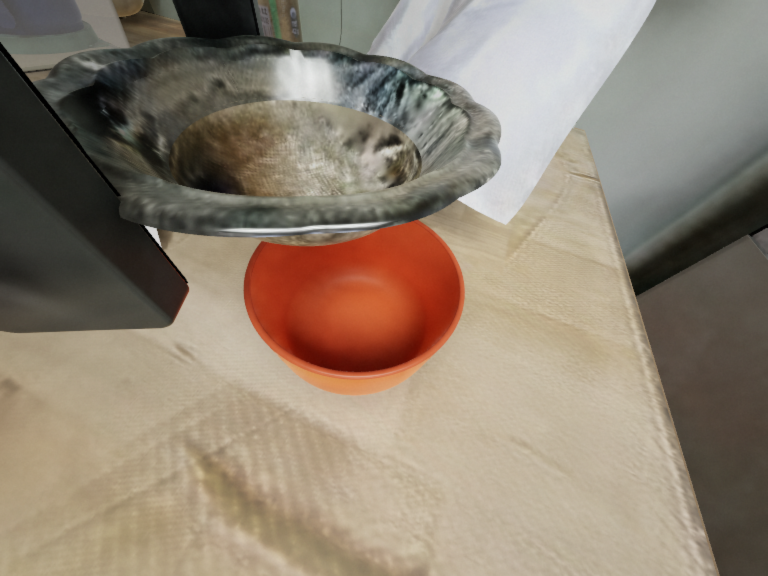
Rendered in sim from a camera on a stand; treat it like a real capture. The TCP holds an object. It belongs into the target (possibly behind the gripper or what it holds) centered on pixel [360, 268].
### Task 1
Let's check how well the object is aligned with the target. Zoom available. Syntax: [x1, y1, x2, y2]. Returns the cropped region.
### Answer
[0, 0, 470, 470]
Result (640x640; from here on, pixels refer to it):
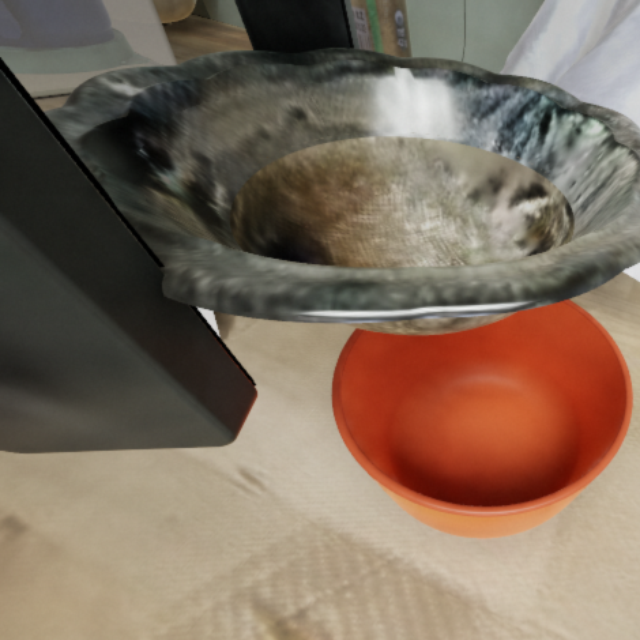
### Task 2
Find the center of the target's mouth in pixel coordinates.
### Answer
[490, 364]
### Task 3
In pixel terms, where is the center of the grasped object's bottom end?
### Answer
[431, 275]
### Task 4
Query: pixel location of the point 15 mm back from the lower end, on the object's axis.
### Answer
[422, 207]
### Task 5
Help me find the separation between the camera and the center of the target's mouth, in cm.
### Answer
8.4 cm
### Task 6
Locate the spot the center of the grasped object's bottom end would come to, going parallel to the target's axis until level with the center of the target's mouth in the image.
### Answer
[438, 327]
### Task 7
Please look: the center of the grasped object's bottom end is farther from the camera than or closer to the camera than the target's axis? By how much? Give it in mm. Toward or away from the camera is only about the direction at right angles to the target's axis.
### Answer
14 mm farther
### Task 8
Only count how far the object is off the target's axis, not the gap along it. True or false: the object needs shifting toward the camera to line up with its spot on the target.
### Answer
True
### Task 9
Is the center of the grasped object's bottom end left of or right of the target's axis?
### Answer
left
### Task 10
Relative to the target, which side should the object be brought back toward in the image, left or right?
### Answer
Right
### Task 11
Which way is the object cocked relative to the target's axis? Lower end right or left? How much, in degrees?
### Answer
0°
